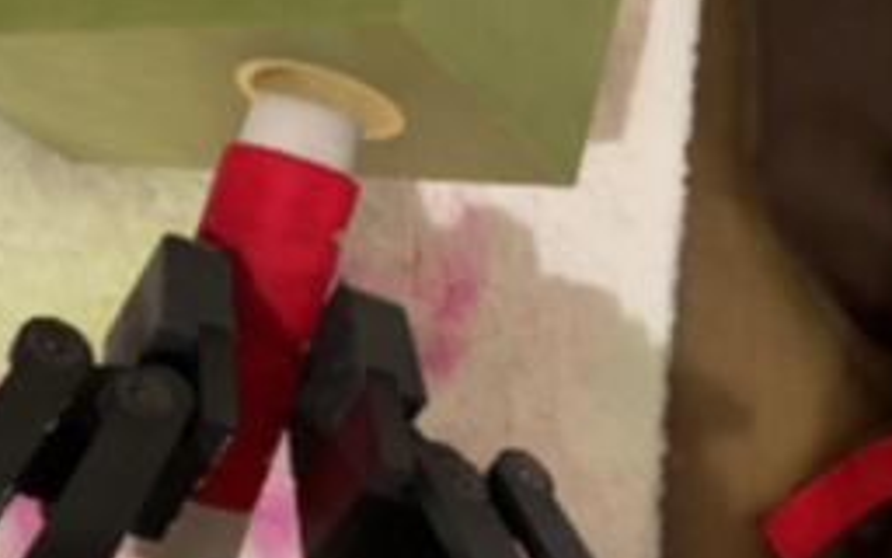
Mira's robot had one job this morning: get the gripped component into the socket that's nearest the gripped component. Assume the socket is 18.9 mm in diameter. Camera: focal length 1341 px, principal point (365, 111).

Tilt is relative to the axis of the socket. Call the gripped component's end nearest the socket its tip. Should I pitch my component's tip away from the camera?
Yes.

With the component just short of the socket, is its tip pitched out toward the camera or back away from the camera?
Out toward the camera

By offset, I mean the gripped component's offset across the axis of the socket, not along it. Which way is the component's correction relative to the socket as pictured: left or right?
Right

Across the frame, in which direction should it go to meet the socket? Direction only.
right

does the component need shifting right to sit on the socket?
yes
